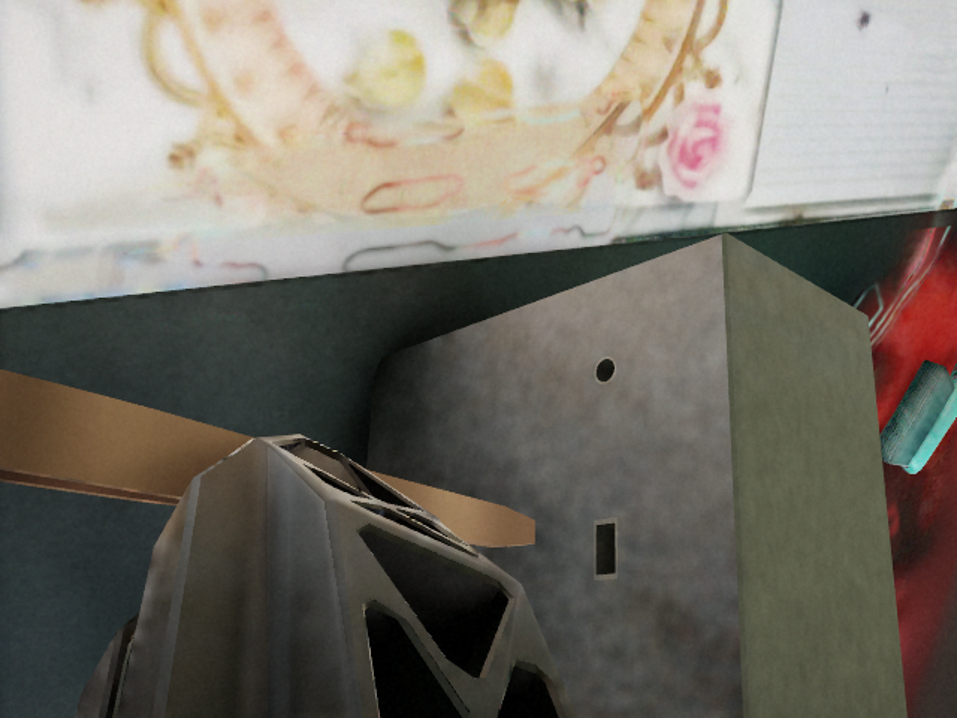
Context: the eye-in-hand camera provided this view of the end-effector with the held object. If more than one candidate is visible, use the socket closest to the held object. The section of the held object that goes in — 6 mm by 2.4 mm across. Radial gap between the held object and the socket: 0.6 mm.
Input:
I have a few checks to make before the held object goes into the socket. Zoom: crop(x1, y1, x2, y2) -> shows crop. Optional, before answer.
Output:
crop(400, 390, 650, 640)
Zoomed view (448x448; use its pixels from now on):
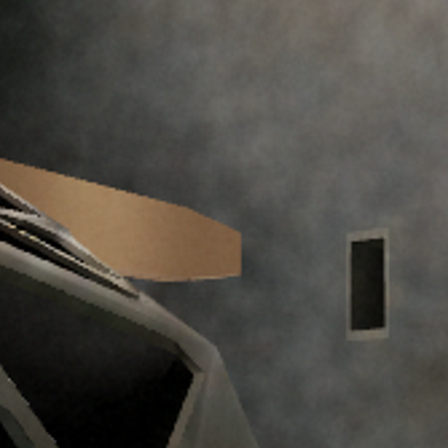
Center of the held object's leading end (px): (229, 255)
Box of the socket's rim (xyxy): [350, 237, 385, 331]
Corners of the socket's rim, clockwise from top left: (350, 241), (384, 237), (385, 328), (350, 331)
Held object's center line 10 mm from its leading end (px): (131, 236)
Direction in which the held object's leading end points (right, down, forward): [0.75, 0.25, 0.62]
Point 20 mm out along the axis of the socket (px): (187, 247)
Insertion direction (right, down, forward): [0.73, 0.26, 0.63]
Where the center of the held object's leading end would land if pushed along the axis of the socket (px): (340, 278)
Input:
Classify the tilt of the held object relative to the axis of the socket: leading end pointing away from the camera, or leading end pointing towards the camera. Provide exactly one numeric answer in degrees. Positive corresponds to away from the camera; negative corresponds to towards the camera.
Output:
-1
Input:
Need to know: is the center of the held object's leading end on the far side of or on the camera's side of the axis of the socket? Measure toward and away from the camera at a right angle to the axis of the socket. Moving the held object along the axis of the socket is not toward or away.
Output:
Far side
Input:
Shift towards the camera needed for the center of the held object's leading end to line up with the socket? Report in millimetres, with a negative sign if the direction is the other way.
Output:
3
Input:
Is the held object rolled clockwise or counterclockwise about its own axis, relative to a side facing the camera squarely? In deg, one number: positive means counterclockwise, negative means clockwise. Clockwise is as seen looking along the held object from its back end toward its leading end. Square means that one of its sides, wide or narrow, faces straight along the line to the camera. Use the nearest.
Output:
15
